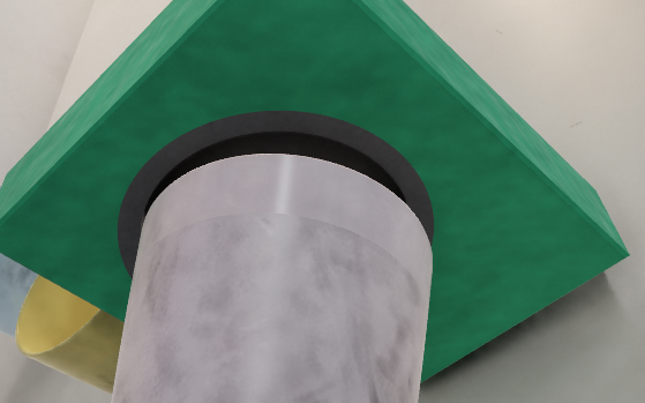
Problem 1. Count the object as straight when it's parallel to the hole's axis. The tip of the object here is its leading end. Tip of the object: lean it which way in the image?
Left
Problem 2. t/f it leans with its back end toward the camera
false
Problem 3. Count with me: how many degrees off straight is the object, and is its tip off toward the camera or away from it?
5 degrees, toward the camera.
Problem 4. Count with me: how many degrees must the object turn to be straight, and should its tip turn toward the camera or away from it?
5 degrees, away from the camera.
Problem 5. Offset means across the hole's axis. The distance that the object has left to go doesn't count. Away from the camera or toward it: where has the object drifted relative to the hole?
Toward it
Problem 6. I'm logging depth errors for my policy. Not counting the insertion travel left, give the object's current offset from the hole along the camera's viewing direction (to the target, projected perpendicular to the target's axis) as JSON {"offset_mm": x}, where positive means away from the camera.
{"offset_mm": -12.6}
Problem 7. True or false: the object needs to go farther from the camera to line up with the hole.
True
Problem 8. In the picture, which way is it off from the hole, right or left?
right
